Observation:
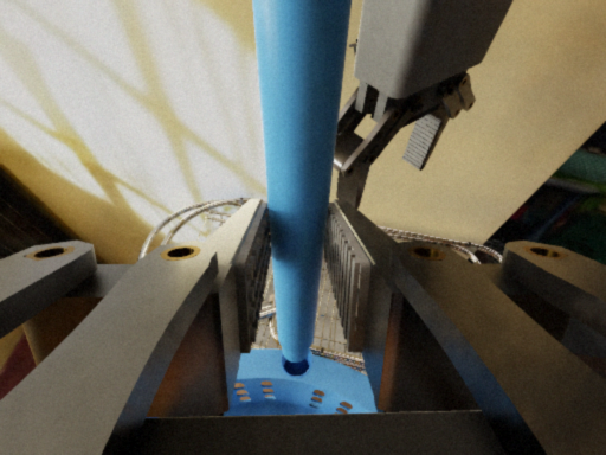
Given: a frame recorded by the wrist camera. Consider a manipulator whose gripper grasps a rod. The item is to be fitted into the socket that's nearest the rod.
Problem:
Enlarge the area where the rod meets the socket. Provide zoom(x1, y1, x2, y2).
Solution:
zoom(240, 280, 360, 400)
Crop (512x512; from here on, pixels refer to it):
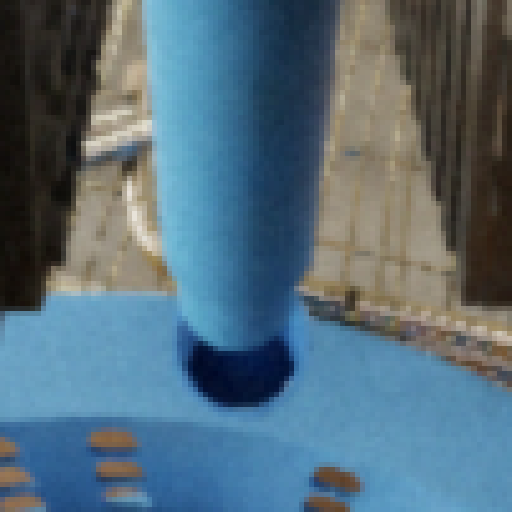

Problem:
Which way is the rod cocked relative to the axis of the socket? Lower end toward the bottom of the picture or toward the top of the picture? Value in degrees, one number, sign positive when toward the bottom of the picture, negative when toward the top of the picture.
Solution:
9

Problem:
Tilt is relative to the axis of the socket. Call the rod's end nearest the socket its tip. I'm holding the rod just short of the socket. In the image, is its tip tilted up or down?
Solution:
Down

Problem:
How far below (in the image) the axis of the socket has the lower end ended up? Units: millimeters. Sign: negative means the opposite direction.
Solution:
-2.7

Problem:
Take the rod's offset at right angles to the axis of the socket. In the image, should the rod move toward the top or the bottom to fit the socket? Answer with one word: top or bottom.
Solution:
bottom

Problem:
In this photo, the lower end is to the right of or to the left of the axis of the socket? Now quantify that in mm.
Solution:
0.7 mm left

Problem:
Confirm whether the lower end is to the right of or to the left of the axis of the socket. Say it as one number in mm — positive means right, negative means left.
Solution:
-0.7
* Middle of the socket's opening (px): (241, 340)
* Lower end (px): (237, 294)
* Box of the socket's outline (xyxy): [179, 276, 302, 407]
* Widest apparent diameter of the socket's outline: 131 px
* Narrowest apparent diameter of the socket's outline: 123 px
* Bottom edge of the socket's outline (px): (240, 408)
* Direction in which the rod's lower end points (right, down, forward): [-0.03, 0.73, 0.68]
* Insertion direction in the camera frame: [-0.02, 0.61, 0.79]

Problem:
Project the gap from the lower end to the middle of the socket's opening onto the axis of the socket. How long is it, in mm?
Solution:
Unclear when looking along the axis: about 13 to 35 mm. A look from the side would settle it.
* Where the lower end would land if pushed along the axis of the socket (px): (237, 322)
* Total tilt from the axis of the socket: 9 degrees
